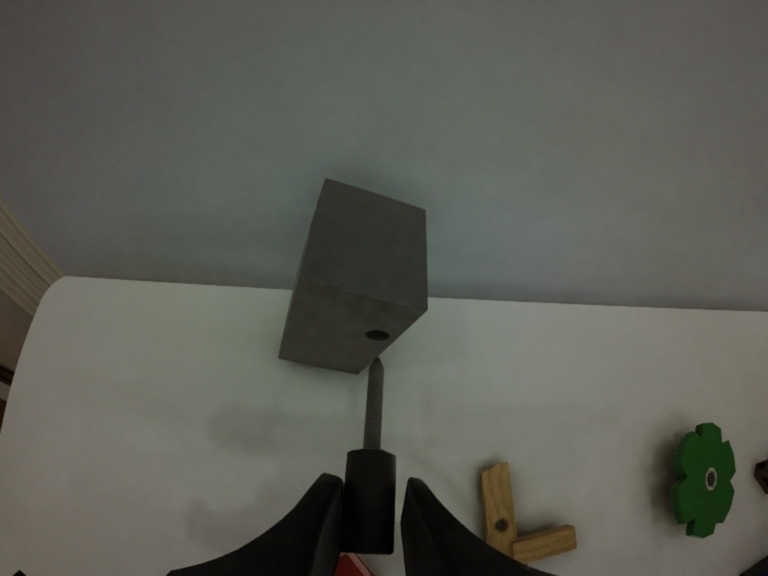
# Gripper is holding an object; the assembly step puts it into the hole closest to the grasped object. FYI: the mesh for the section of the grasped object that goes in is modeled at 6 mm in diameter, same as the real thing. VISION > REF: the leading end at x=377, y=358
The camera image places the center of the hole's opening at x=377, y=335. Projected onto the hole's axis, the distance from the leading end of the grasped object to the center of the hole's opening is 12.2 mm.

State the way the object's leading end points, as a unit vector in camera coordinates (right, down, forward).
[0.04, -0.69, 0.72]
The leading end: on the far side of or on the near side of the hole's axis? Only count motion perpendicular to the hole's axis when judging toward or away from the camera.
Near side
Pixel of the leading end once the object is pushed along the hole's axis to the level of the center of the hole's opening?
x=379, y=330
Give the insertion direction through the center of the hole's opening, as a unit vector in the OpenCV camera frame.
[0.06, -0.84, 0.54]
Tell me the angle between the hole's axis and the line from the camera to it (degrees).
66
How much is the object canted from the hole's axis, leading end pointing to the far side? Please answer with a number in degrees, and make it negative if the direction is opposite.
+14
